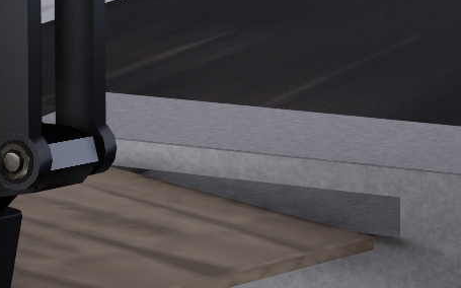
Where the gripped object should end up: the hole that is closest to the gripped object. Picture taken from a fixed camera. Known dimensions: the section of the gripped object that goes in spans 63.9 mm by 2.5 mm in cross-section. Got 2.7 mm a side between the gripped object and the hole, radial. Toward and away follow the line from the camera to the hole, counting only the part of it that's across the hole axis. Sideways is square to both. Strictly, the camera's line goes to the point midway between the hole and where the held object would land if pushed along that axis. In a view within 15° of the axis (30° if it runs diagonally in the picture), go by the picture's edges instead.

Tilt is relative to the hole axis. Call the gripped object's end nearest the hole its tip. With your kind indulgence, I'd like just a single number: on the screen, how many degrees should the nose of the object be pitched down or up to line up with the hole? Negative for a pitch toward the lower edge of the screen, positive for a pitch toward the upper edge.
+7°
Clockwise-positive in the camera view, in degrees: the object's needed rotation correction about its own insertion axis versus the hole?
-8°
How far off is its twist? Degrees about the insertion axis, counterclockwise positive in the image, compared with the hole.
-8
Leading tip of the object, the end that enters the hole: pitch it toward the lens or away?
Toward the lens
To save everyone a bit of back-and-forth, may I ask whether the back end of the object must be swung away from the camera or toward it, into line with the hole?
Away
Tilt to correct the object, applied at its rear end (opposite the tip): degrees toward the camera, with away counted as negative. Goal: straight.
-4°
